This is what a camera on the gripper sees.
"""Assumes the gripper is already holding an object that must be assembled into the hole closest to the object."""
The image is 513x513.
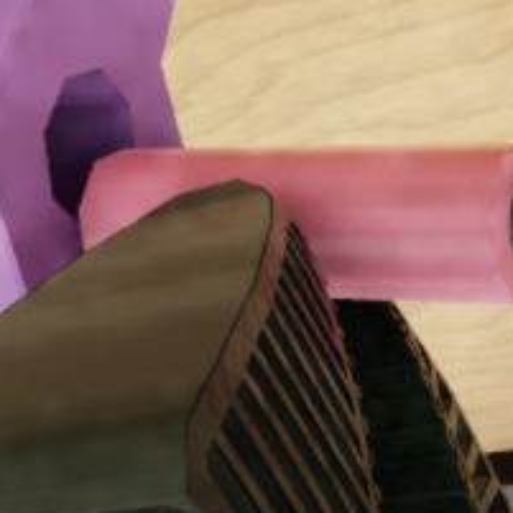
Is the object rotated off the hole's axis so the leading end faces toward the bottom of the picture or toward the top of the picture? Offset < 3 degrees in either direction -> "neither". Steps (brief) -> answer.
Leading end at [116, 218]
30 mm back along its center line: [424, 222]
If it were straight, that would be at [424, 226]
The difference has a component of 4.0 px toward the top of the picture
At about 12.24 px/mm, that's 4.0 / 12.24 = 0.3 mm
Its tail end leans asin(0.3 / 30) = 1° that way, so its leading end points toward the bottom of the picture
Answer: neither

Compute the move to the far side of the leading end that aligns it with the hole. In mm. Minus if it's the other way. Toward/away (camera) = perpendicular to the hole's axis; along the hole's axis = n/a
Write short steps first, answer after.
Leading end at [116, 218], hole at [92, 148]
Gap along the axis ≈ 1.7 mm
Pushed straight in, it lands at [101, 218]
Its miss has a component of 9.0 px to the far side
Scale that way ≈ 6.14 px/mm
Offset = 9.0 / 6.14 = 1.5 mm
Answer: -1.5
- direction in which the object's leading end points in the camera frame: [-0.88, 0.00, 0.48]
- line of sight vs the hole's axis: 56 degrees
